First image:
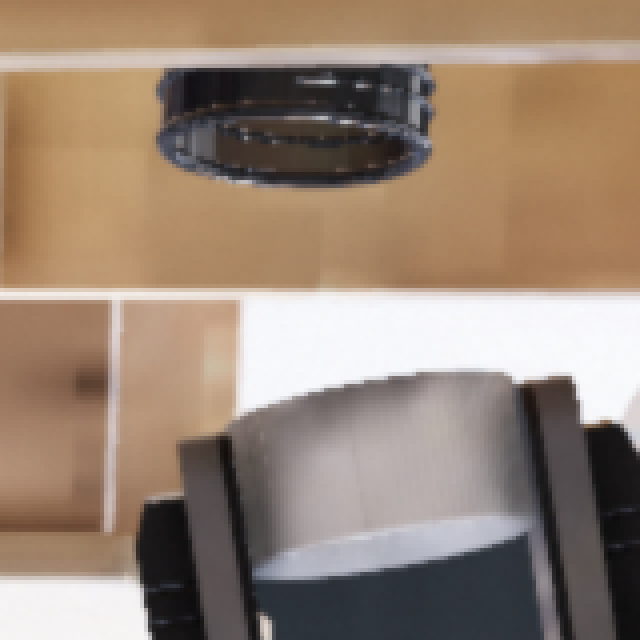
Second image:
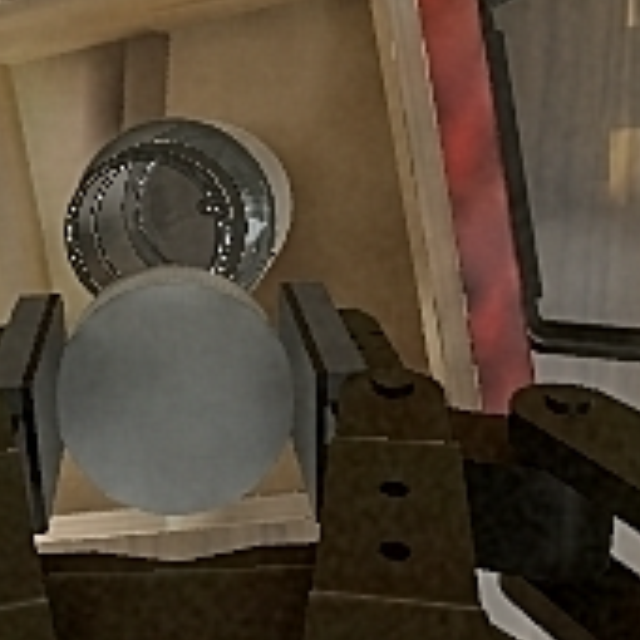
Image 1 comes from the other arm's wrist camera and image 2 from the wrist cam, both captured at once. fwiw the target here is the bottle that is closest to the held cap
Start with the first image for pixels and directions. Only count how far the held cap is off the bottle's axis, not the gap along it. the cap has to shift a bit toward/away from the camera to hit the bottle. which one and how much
toward, 20.9 mm

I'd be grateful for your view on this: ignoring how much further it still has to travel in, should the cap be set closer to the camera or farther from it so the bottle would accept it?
closer

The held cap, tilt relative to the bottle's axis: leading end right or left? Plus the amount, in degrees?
Left, 11°

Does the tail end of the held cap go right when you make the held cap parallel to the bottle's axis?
No

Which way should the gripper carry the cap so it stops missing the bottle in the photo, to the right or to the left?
It should carry it to the left.
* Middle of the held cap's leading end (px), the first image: (367, 405)
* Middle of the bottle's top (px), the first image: (293, 155)
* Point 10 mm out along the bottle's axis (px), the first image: (290, 239)
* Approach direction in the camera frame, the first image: [0.03, -1.00, 0.02]
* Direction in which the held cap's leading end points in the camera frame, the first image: [-0.16, -0.99, 0.02]
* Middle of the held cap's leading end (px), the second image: (173, 371)
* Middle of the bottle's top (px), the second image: (142, 235)
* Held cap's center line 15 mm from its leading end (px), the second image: (174, 395)
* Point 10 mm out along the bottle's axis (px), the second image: (130, 240)
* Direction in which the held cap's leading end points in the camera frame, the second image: [0.04, -0.12, 0.99]
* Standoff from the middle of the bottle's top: 25.5 mm
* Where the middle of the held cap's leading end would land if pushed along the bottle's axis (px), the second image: (198, 340)
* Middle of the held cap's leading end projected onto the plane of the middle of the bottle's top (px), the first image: (374, 201)
